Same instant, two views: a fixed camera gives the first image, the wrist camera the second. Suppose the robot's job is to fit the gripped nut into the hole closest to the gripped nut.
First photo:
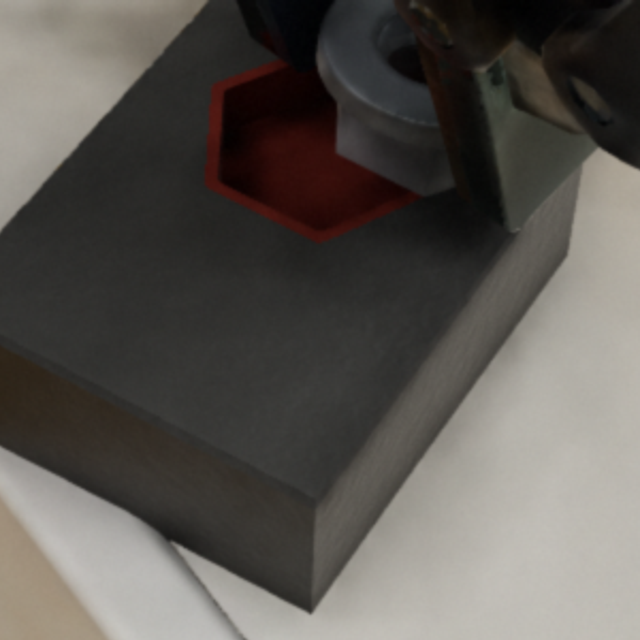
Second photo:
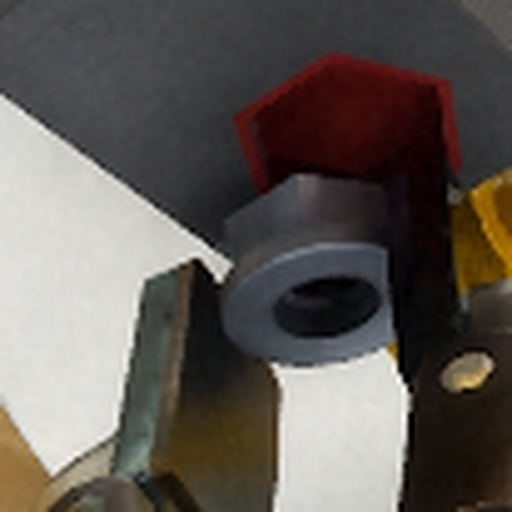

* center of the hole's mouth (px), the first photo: (323, 139)
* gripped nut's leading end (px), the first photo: (423, 128)
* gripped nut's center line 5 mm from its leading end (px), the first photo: (428, 94)
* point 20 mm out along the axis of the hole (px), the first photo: (328, 10)
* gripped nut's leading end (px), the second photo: (309, 227)
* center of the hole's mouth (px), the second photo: (349, 143)
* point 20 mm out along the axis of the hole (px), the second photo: (367, 274)
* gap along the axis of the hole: 4.0 mm
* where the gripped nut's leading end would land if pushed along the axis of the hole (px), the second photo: (307, 202)
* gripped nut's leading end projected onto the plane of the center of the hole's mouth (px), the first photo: (421, 152)
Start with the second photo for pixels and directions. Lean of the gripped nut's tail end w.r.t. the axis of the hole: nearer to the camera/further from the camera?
further
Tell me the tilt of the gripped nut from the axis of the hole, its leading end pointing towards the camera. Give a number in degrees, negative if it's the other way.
5
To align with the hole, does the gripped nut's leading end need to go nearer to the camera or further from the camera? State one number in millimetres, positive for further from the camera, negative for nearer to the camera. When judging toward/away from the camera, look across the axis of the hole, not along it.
-8.9
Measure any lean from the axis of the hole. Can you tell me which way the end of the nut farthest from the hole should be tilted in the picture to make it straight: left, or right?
Left
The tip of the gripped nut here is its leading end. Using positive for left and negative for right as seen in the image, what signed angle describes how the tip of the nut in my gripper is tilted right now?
4°
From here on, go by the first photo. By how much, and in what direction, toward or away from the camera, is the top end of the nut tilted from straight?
6° away from the camera
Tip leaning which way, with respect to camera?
Toward the camera.
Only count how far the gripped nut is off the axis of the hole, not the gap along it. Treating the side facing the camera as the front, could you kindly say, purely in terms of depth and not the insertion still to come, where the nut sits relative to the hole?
In front of it
